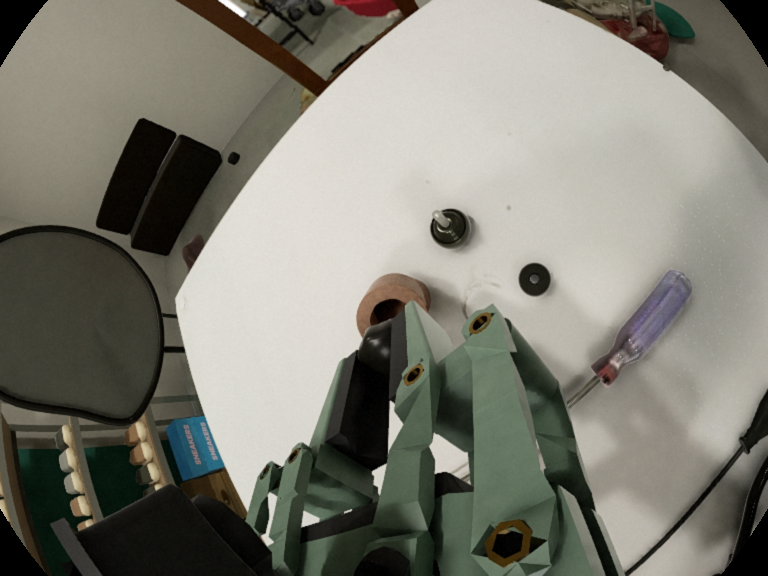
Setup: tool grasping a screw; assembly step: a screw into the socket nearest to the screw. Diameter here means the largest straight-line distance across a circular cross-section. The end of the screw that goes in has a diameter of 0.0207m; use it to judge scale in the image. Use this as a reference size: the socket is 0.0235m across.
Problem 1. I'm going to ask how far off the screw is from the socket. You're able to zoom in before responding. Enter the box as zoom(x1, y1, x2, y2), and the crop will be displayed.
zoom(320, 260, 430, 370)
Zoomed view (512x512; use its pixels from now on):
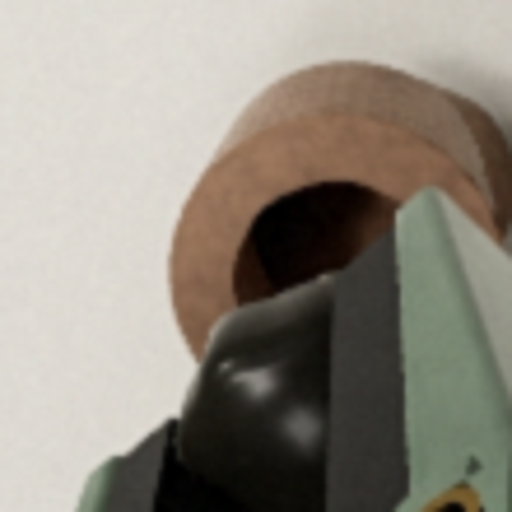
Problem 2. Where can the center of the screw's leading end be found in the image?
(337, 294)
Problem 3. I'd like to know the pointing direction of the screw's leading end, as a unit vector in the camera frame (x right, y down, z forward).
[0.07, -0.34, 0.94]
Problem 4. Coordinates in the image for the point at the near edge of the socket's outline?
(351, 181)
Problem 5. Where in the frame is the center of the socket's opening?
(336, 282)
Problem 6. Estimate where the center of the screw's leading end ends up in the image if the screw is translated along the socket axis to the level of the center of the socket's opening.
(338, 283)
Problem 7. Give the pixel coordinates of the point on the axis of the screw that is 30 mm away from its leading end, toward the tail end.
(323, 439)
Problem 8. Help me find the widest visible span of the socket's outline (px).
210 px
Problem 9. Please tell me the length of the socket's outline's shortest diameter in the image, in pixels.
196 px
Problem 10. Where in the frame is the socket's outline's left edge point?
(232, 266)
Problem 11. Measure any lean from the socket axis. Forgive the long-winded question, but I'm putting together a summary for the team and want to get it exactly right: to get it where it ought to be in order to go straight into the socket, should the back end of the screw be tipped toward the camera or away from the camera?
Toward
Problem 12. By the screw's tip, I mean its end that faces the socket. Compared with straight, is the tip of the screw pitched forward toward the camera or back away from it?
The tip is pitched forward toward the camera.
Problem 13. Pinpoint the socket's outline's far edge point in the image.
(322, 379)
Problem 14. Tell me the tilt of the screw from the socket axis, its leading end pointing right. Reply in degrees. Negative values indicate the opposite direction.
-1
